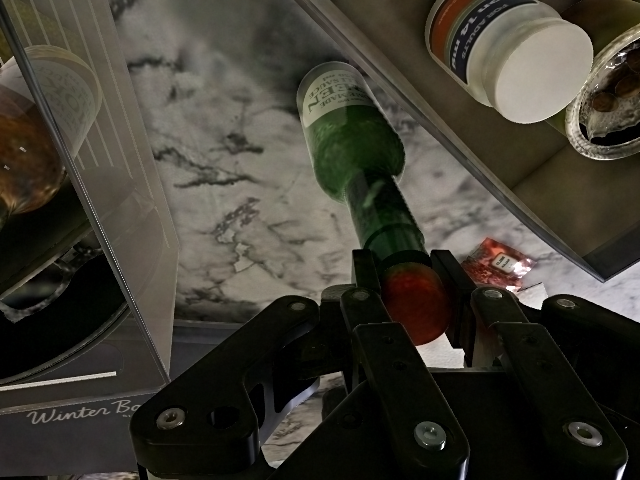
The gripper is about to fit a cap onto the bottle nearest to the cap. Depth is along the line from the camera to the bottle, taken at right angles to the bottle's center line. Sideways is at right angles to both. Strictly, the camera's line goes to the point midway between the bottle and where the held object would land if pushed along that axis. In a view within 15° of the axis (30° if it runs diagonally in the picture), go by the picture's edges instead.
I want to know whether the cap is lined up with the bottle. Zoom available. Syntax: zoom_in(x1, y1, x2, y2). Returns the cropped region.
zoom_in(350, 220, 470, 340)
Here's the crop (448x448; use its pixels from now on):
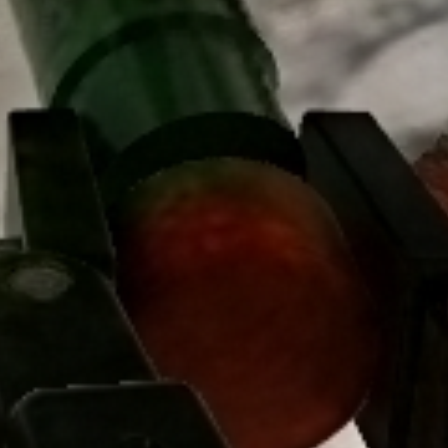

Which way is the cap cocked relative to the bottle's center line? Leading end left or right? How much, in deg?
2 degrees right

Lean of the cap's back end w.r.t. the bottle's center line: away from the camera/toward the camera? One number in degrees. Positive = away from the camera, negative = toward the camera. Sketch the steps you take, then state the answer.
If it were straight, the cap would be seen about 51° from end-on
It's seen about 37° from end-on
Its back end leans 51 - 37 = 14° toward the camera, so its leading end points away from the camera
Answer: -14

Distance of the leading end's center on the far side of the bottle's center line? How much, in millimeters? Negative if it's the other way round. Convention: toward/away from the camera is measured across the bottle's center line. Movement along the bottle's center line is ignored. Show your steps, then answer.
Leading end at [210, 269], bottle at [199, 194]
Gap along the axis ≈ 9.4 mm
Pushed straight on, it lands at [184, 202]
Its miss has a component of 1.4 px away from the camera
Scale that way ≈ 6.6 px/mm
Offset = 1.4 / 6.6 = 0.2 mm
Answer: 0.2

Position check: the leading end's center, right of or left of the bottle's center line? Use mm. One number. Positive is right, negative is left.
-1.7
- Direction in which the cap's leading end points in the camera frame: [-0.01, -0.48, 0.88]
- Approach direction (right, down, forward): [-0.14, -0.64, 0.76]
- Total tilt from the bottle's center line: 14 degrees
